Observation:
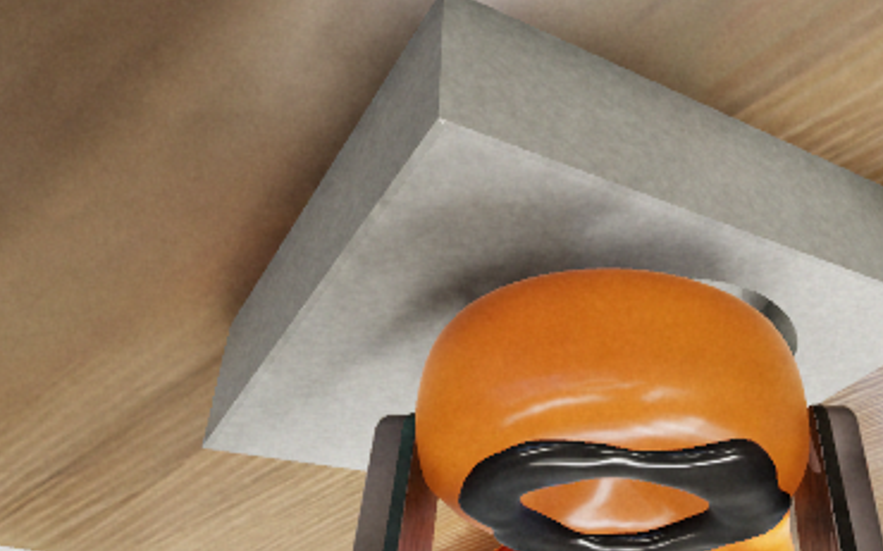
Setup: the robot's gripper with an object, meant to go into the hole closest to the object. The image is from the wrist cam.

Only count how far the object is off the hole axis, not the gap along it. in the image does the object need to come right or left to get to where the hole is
right
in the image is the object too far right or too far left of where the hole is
too far left
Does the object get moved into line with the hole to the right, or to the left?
right
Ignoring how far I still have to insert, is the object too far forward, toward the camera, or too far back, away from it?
It's too far forward.
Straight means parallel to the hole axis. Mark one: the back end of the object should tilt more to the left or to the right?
right
